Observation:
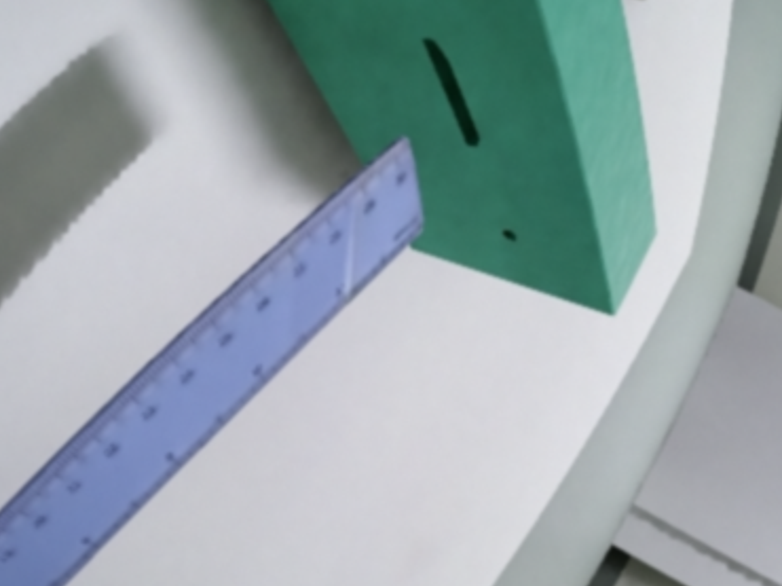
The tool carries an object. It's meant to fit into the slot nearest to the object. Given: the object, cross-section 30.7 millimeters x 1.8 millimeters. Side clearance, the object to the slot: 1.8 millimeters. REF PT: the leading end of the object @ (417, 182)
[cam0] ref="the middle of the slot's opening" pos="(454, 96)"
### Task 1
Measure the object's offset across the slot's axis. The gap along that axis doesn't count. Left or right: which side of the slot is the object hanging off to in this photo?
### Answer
right
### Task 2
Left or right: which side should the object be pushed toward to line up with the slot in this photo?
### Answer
left
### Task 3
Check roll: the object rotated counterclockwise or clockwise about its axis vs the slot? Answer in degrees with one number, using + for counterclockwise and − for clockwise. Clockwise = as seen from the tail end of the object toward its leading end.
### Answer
-11
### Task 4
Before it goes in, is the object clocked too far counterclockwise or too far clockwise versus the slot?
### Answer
clockwise
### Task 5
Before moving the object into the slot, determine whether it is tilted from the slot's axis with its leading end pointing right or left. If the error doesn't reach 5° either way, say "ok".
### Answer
Right
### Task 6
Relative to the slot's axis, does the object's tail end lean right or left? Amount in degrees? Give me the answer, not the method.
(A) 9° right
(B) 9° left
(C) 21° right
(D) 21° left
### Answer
B
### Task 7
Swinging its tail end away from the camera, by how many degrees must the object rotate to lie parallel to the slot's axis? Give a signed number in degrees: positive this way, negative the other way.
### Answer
1
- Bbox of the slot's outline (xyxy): [423, 38, 479, 146]
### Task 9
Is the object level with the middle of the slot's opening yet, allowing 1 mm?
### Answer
No
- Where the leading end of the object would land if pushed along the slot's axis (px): (470, 115)
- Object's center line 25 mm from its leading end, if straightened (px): (354, 265)
